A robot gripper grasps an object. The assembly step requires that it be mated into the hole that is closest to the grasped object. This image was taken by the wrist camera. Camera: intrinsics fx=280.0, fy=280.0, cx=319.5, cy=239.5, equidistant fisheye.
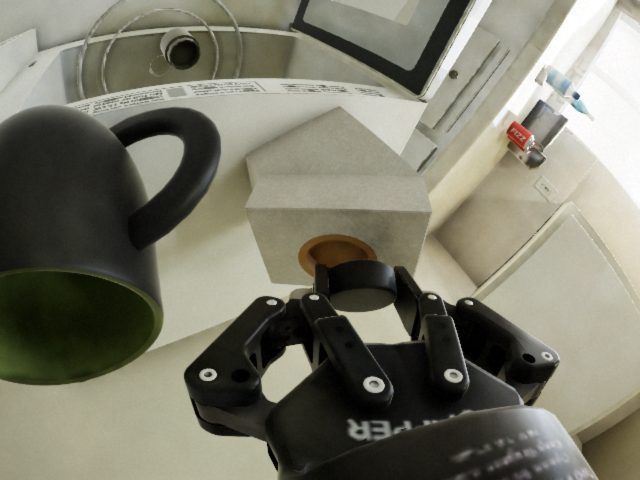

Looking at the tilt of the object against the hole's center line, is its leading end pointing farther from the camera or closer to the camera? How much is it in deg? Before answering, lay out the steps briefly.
Leading end at [359, 275]
10 mm back along its center line: [360, 290]
If it were straight, that would be at [358, 289]
The difference has a component of 1.5 px farther from the camera
At about 0.92 px/mm, that's 1.5 / 0.92 = 1.6 mm
Its tail end leans asin(1.6 / 10) = 9° that way, so its leading end points closer to the camera
So: 9° closer

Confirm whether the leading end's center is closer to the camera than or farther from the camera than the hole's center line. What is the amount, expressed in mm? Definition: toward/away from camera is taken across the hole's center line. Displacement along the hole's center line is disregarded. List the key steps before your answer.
Leading end at [359, 275], hole at [337, 261]
Gap along the axis ≈ 17.7 mm
Pushed straight in, it lands at [360, 253]
Its miss has a component of 10.0 px closer to the camera
Scale that way ≈ 0.95 px/mm
Offset = 10.0 / 0.95 = 10.5 mm
So: 10.5 mm closer

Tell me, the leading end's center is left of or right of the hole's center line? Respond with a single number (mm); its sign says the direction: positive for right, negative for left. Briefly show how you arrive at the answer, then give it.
Leading end at [359, 275], hole at [337, 261]
Gap along the axis ≈ 17.7 mm
Pushed straight in, it lands at [360, 253]
Its miss has a component of 22.1 px right
Scale that way ≈ 1.5 px/mm
Offset = 22.1 / 1.5 = 14.7 mm
So: 14.7

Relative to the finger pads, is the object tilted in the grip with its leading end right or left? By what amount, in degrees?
0°

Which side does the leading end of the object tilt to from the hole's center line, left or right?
Left

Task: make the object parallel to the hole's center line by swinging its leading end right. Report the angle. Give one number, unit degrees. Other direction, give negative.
5

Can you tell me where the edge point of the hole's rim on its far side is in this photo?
[337, 280]

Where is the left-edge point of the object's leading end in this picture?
[324, 276]

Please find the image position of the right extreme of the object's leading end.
[393, 274]

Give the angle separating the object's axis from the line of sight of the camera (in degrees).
64

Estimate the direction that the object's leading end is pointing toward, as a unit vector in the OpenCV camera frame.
[0.02, -0.84, 0.55]

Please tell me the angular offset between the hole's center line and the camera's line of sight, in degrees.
52
